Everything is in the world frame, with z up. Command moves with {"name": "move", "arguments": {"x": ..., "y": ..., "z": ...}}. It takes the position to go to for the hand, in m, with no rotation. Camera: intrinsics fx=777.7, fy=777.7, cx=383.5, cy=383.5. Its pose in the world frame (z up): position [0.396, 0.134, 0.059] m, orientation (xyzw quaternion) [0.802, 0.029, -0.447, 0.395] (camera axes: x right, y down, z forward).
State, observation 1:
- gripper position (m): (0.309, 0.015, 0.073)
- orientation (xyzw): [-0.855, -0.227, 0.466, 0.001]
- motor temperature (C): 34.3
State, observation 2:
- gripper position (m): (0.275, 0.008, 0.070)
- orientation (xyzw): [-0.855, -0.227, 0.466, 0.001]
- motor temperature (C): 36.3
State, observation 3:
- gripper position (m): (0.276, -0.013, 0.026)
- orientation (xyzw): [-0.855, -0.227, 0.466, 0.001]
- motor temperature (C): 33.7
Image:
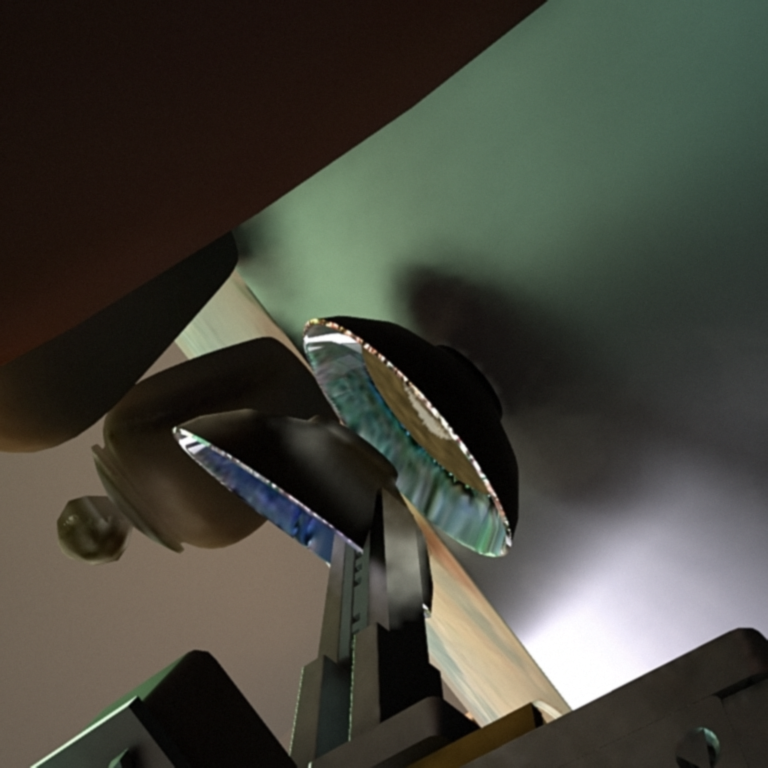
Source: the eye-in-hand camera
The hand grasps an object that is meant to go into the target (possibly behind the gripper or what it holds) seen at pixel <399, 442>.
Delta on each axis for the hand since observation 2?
(0.001, -0.021, -0.044)
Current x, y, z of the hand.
(0.276, -0.013, 0.026)
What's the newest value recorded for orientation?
[-0.855, -0.227, 0.466, 0.001]
